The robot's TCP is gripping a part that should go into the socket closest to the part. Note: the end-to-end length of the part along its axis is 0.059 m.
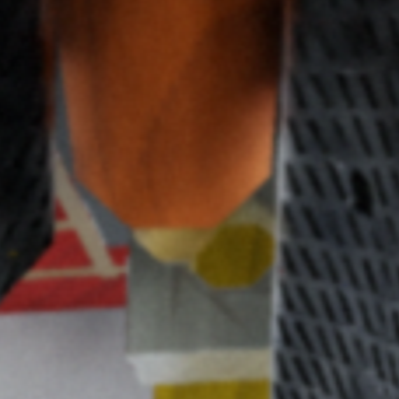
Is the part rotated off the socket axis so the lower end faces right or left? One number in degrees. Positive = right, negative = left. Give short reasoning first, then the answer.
Lower end at (174,245)
30 mm back along its center line: (170,28)
If it were straight, that would be at (91,52)
The difference has a component of 82.2 px right
At about 16.59 px/mm, that's 82.2 / 16.59 = 5.0 mm
Its back end leans asin(5.0 / 30) = 10° that way, so its lower end points left
=> -10
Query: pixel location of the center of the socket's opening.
(230,237)
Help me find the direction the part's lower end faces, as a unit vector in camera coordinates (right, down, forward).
[-0.01, 0.57, 0.82]
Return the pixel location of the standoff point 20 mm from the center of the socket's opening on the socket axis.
(188,118)
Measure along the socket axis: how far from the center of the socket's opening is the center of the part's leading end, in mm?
0.6 mm
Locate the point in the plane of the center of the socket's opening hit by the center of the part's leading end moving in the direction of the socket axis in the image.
(175,248)
